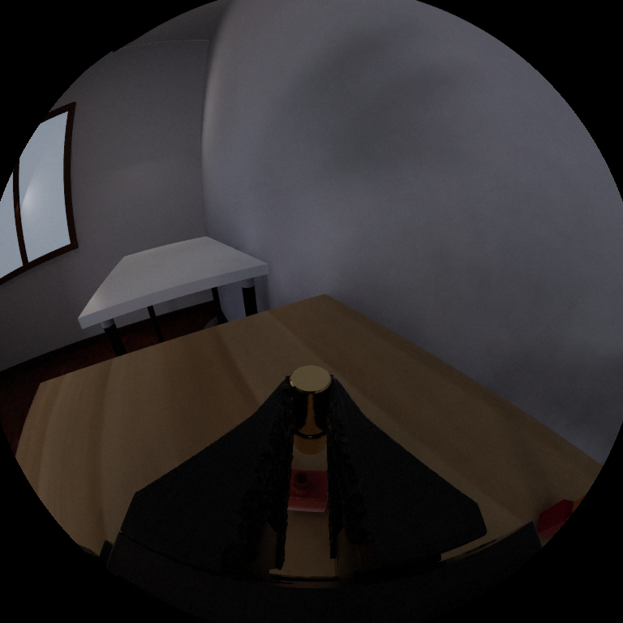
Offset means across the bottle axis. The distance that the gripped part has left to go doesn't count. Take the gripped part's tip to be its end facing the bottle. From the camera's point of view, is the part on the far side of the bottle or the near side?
The far side

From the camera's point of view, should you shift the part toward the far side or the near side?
The near side

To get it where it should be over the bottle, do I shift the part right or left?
left

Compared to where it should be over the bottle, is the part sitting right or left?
right

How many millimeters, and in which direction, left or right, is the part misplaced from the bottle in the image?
6.1 mm, right
